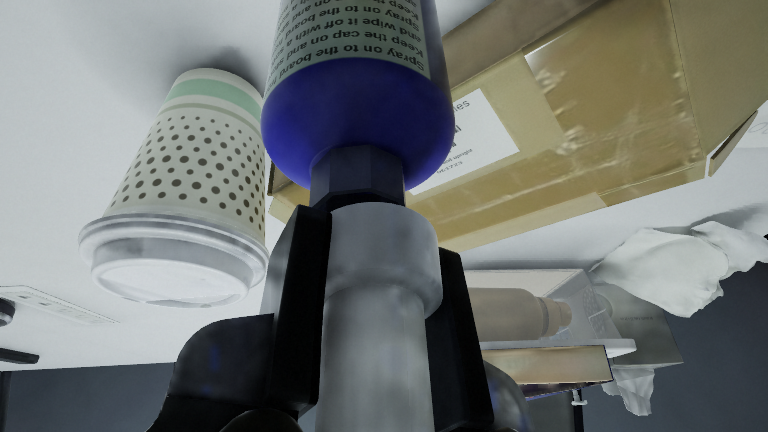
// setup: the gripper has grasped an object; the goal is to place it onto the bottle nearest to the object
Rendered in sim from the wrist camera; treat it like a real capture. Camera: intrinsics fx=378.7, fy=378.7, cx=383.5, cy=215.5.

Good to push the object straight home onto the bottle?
Not yet. Tilt the object's tail end 12 degrees away from the camera, pivoting on its leading end. Shift the object 3.0 mm left. Then push it straight on.
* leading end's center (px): (373, 244)
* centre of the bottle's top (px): (359, 215)
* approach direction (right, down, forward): [-0.04, -0.87, 0.49]
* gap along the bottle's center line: 7.6 mm
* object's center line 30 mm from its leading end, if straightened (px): (377, 388)
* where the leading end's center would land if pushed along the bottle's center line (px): (372, 214)
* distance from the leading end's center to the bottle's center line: 3.0 mm
